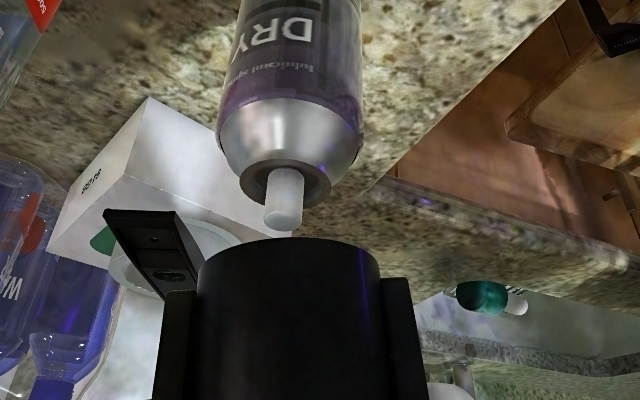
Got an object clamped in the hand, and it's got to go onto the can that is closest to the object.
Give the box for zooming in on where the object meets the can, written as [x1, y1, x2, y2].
[140, 120, 420, 400]
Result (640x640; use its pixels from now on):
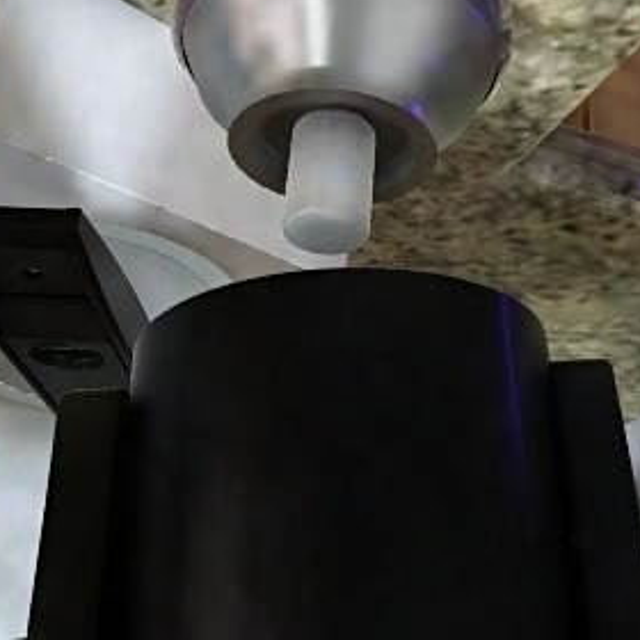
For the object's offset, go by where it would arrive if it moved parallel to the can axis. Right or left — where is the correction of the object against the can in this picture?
Left
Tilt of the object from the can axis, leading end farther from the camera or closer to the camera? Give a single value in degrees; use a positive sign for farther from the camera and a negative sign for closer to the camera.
0
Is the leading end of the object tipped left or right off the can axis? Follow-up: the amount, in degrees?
5° left
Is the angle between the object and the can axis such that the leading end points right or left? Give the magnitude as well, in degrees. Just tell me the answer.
5° left
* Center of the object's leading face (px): (343, 358)
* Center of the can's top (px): (324, 238)
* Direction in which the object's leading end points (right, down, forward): [-0.06, -0.85, 0.52]
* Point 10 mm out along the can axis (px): (318, 305)
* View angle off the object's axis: 68°
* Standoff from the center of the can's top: 17 mm
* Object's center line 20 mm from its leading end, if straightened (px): (331, 519)
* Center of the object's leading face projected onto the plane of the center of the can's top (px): (352, 239)
